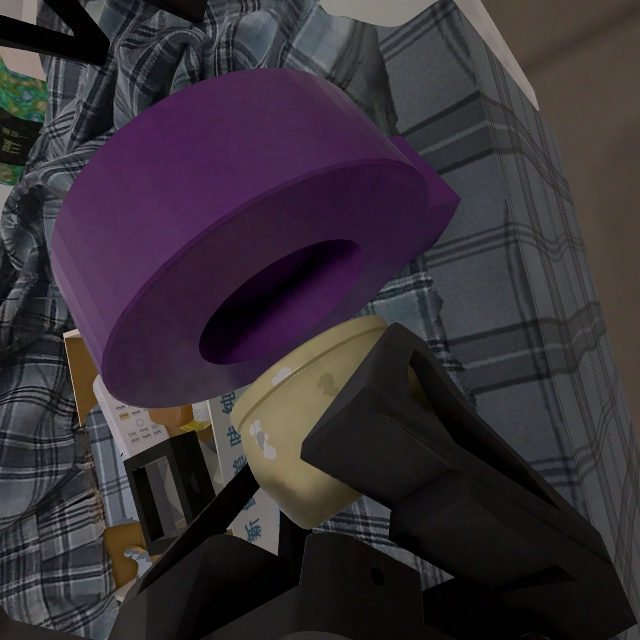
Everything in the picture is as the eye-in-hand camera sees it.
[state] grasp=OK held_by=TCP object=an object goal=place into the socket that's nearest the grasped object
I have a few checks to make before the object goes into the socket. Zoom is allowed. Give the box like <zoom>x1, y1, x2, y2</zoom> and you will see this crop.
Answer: <zoom>110, 140, 430, 460</zoom>
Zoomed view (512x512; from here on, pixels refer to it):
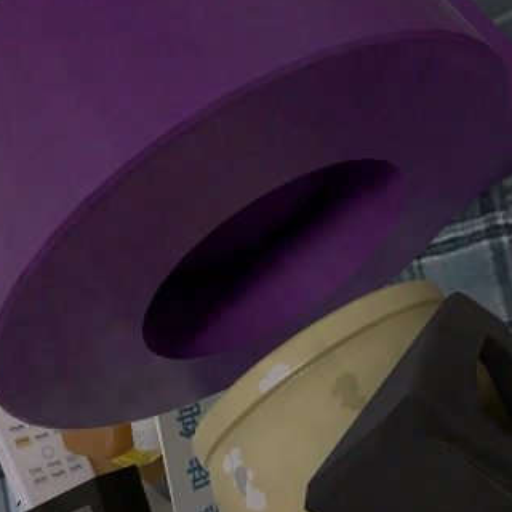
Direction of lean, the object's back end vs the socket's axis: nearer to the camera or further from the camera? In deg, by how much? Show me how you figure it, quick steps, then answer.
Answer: If it were straight, the object would be seen about 76° from end-on
It's seen about 76° from end-on
Its back end leans 76 - 76 = 0°
Answer: 0 degrees
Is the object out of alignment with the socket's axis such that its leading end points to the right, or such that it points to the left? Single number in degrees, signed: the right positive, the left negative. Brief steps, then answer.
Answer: Leading end at (318,368)
10 mm back along its center line: (341,402)
If it were straight, that would be at (341,402)
The difference has a component of 0.1 px to the right
At about 4.15 px/mm, that's 0.1 / 4.15 = 0.0 mm
Its back end leans asin(0.0 / 10) = 0° that way
Answer: 0
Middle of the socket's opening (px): (283,268)
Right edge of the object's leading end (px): (436,287)
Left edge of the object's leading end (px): (198,452)
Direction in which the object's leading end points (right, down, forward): [-0.55, -0.77, 0.32]
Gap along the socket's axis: 27.1 mm
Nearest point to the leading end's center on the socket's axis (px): (341,352)
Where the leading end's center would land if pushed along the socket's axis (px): (262,284)
